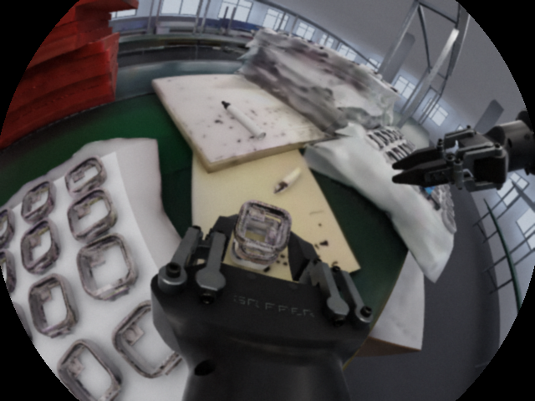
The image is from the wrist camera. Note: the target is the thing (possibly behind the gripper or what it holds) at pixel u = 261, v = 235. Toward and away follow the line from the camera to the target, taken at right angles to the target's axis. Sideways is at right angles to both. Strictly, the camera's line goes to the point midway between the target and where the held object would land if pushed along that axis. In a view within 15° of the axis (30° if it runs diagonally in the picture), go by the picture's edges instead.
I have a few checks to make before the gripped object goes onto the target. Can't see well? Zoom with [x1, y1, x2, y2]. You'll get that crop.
[200, 180, 300, 280]
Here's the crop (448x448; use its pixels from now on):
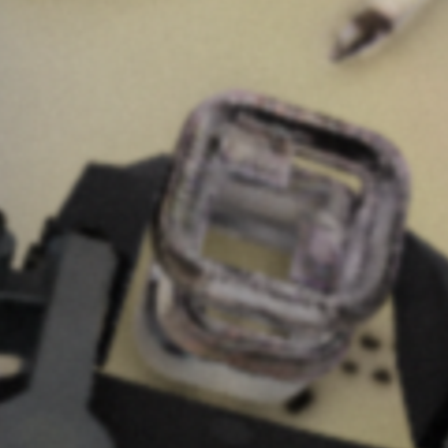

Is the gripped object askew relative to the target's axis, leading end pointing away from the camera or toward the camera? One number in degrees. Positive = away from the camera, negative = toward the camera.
11

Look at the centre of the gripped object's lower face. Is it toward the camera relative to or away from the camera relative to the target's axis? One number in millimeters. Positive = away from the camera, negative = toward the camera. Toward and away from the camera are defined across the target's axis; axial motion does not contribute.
1

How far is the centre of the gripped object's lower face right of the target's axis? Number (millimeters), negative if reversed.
-3

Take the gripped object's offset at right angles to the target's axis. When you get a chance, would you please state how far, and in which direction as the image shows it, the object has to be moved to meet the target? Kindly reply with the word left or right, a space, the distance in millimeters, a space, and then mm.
right 3 mm

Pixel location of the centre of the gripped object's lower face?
(278, 218)

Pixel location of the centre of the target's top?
(276, 248)

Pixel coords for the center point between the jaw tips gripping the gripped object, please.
(283, 202)

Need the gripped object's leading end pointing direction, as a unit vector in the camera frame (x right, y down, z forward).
[-0.25, 0.47, 0.85]

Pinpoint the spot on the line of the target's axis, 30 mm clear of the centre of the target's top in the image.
(320, 173)

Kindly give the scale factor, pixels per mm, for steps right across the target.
4.6

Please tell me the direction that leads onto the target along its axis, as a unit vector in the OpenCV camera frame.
[-0.30, 0.61, 0.73]

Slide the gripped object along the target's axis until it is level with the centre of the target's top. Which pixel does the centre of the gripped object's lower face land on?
(267, 240)

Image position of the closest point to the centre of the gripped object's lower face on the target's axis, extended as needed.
(289, 227)
